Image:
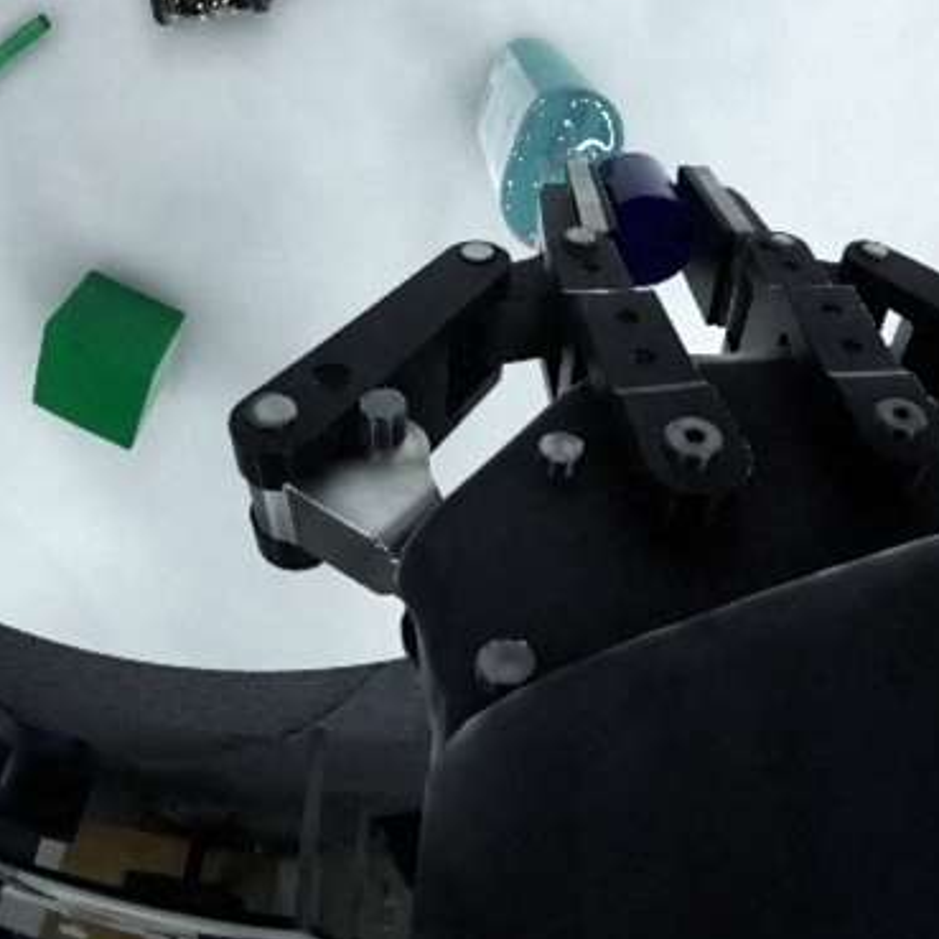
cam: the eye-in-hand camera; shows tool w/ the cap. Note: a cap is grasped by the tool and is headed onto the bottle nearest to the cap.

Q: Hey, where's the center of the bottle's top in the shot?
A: [565, 177]
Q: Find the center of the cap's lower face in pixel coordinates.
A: [628, 192]
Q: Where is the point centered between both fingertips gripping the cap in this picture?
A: [628, 202]
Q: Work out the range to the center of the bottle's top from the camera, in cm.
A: 19.5 cm
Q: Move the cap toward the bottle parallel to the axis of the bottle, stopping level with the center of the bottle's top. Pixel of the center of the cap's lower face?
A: [608, 165]
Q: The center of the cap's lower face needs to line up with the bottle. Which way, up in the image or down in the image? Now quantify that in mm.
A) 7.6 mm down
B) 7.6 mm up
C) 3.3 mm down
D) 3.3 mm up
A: C
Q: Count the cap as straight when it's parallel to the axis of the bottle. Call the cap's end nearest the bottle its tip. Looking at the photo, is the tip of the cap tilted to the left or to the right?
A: To the right.
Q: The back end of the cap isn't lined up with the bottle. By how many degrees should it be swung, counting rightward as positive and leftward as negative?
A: +7°
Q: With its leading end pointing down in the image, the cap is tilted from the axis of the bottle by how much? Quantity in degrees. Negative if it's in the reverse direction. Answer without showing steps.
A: -3
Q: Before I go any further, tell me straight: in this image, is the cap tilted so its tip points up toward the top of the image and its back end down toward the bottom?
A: Yes
